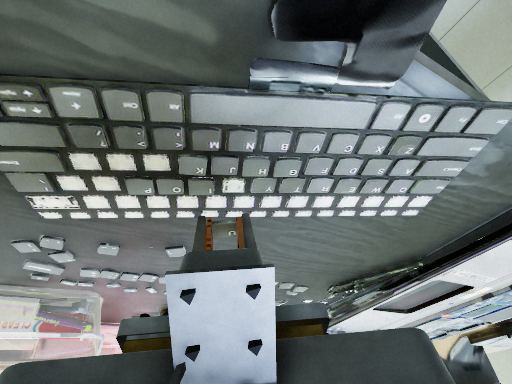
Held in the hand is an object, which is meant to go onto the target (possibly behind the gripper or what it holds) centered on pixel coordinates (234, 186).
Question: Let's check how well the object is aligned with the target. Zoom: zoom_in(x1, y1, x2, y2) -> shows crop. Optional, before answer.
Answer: zoom_in(150, 160, 250, 260)
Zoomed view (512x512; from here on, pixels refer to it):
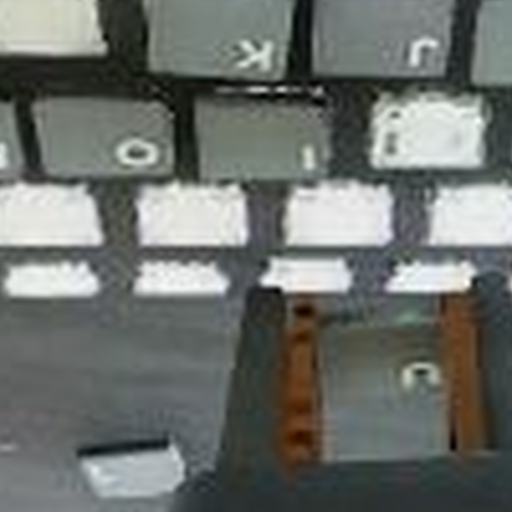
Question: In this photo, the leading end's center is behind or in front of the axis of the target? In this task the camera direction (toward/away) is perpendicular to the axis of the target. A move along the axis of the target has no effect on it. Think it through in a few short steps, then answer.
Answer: Leading end at [381, 346], target at [430, 137]
Gap along the axis ≈ 32.4 mm
Pushed straight on, it lands at [372, 114]
Its miss has a component of 25.6 px toward the viewer
Scale that way ≈ 5.14 px/mm
Offset = 25.6 / 5.14 = 5.0 mm
Answer: in front
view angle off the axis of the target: 52 deg
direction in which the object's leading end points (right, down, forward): [-0.09, -0.80, 0.60]
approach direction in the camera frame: [-0.09, -0.79, 0.60]
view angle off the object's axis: 59 deg
